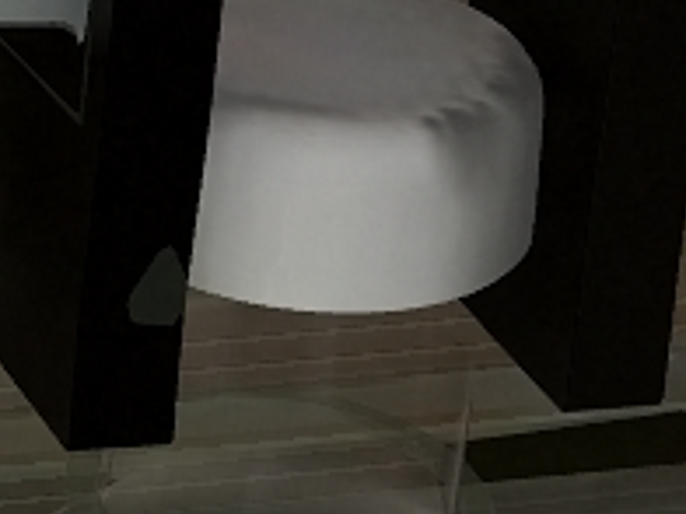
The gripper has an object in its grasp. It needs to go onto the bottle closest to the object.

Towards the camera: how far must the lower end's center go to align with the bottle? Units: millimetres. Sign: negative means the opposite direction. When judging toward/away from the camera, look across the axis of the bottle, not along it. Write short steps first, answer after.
Lower end at [306, 216], bottle at [300, 360]
Gap along the axis ≈ 9.4 mm
Pushed straight on, it lands at [288, 345]
Its miss has a component of 13.7 px away from the camera
Scale that way ≈ 7.82 px/mm
Offset = 13.7 / 7.82 = 1.8 mm
Answer: 1.8

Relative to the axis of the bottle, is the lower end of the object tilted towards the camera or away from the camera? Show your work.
Lower end at [306, 216]
10 mm back along its center line: [322, 70]
If it were straight, that would be at [326, 75]
The difference has a component of 4.8 px away from the camera
At about 7.41 px/mm, that's 4.8 / 7.41 = 0.6 mm
Its back end leans asin(0.6 / 10) = 3° that way, so its lower end points towards the camera
Answer: towards

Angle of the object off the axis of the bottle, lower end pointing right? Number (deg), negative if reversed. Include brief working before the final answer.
Lower end at [306, 216]
10 mm back along its center line: [322, 70]
If it were straight, that would be at [326, 75]
The difference has a component of 5.0 px left
At about 16.15 px/mm, that's 5.0 / 16.15 = 0.3 mm
Its back end leans asin(0.3 / 10) = 2° that way, so its lower end points right
Answer: 2

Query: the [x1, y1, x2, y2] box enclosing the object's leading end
[80, 121, 531, 316]

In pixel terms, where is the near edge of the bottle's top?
[287, 450]

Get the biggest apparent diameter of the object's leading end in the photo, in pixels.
452 px

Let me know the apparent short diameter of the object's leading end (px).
189 px

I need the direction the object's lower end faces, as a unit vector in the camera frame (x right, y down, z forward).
[-0.10, 0.87, 0.49]
